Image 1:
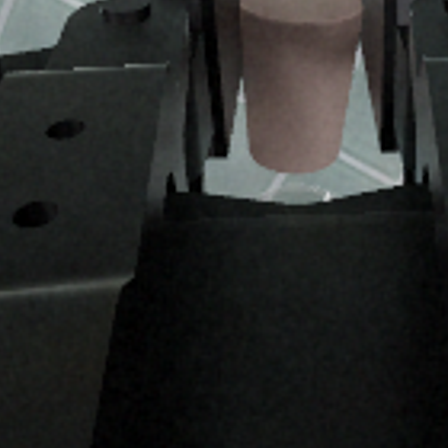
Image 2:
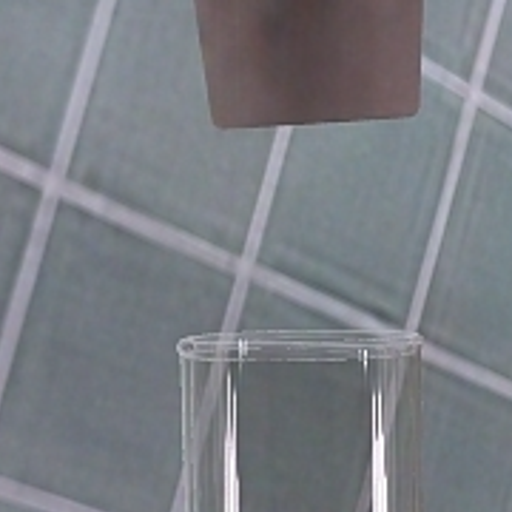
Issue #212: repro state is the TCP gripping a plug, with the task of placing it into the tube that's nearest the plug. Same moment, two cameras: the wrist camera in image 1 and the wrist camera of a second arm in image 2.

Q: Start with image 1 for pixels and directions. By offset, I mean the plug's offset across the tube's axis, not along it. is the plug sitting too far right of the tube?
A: no
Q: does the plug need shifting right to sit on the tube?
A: yes
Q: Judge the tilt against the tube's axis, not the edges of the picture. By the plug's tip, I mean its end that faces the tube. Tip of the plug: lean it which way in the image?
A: Left
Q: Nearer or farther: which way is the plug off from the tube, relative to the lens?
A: Nearer
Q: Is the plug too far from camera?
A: No
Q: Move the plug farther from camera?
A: Yes
